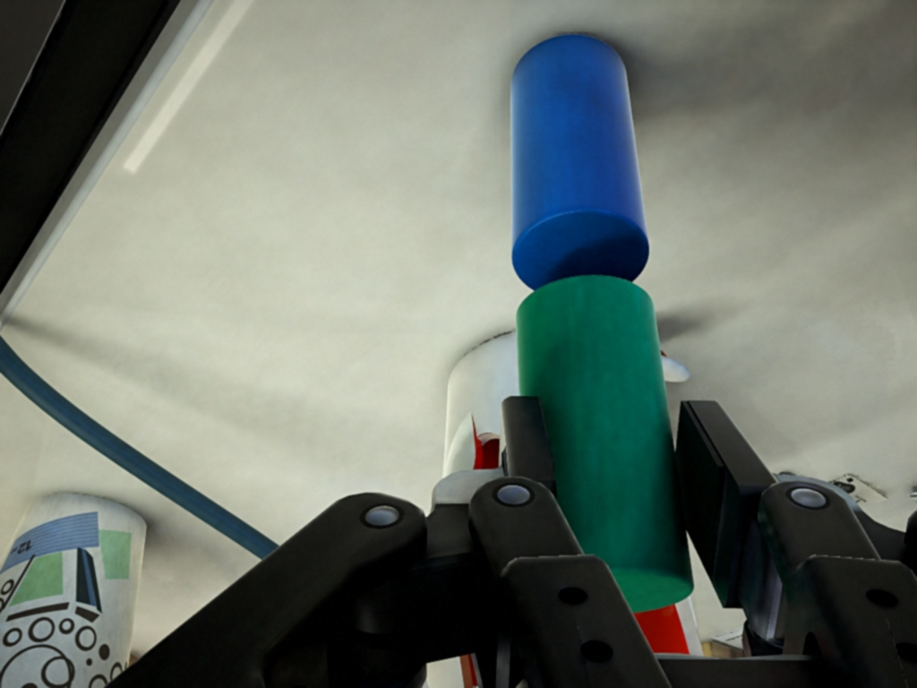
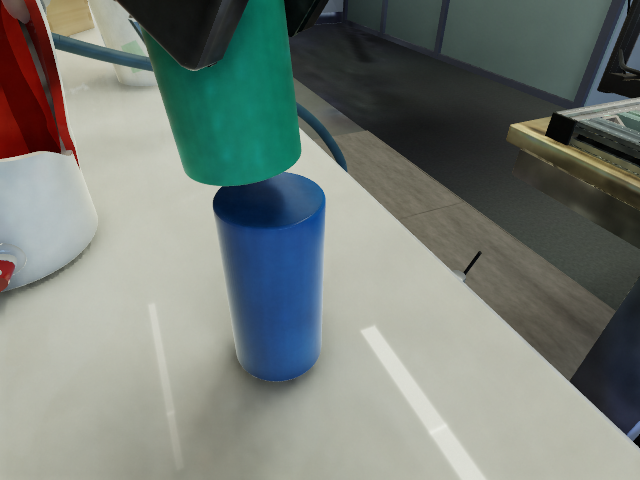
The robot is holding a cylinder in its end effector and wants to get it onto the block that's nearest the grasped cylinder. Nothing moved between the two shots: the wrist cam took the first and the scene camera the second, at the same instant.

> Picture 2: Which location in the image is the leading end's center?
(243, 158)
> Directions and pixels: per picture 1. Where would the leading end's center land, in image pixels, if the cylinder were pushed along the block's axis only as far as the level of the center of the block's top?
(581, 278)
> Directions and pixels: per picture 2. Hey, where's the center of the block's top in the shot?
(269, 196)
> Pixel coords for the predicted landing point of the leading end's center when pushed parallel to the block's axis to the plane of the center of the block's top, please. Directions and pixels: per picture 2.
(247, 192)
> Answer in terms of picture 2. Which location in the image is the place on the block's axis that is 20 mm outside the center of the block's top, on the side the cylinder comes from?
(264, 122)
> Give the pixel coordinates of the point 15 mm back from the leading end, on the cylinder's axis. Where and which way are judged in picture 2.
(231, 99)
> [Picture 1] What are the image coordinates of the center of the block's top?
(580, 259)
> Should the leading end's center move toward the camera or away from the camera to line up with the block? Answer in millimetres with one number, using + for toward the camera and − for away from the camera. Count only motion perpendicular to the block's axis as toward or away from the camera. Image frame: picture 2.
3
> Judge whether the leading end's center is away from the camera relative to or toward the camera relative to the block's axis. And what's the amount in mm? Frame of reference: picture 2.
3 mm away
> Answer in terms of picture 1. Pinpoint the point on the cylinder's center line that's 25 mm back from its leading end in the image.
(593, 417)
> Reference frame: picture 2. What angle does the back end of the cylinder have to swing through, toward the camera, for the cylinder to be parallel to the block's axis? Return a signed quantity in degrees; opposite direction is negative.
1.4
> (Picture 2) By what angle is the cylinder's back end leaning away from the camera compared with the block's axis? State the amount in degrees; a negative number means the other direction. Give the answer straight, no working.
1.4
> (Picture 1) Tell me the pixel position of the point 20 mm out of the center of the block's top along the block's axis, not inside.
(585, 333)
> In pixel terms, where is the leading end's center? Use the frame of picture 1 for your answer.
(583, 313)
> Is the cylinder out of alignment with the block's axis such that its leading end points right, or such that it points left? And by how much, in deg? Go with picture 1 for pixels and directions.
1.2° left
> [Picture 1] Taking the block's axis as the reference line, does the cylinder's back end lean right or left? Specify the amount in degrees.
1.2° right
